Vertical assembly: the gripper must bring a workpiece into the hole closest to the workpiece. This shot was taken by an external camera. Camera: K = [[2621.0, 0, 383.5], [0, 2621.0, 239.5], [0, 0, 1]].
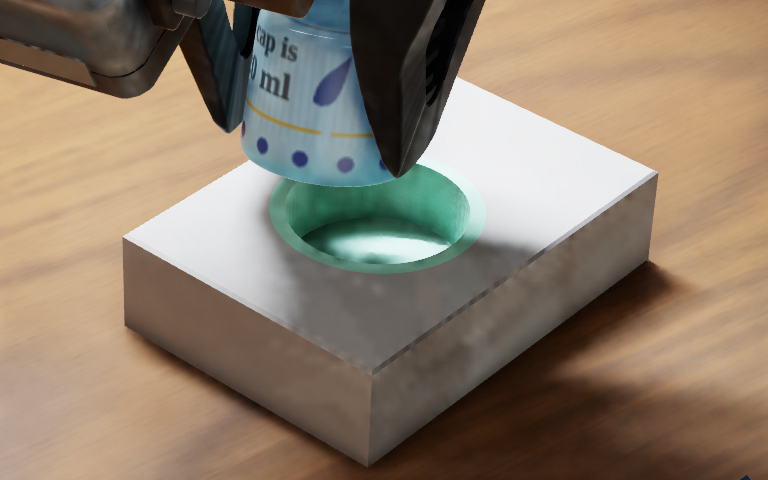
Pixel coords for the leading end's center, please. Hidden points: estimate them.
[325, 156]
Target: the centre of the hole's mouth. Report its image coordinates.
[377, 209]
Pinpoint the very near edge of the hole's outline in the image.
[376, 264]
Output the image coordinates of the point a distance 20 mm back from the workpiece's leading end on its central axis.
[336, 61]
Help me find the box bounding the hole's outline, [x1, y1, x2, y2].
[284, 157, 469, 264]
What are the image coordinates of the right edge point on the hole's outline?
[470, 212]
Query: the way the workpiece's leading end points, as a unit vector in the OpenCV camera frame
[-0.12, 0.91, 0.39]
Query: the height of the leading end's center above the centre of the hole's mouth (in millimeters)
11.2
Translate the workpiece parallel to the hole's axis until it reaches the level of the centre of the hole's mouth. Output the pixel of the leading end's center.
[323, 203]
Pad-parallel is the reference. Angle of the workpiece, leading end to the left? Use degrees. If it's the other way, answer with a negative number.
0
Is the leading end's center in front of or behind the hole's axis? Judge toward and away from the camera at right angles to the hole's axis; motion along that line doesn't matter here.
behind
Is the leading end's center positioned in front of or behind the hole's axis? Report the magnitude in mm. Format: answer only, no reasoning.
1.3 mm behind
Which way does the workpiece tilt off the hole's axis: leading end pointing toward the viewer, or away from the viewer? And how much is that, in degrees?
13° toward
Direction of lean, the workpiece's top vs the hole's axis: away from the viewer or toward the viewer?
away
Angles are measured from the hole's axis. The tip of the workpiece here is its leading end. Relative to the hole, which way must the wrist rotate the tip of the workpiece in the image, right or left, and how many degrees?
Right, 5 degrees
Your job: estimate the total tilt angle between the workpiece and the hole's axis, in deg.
13
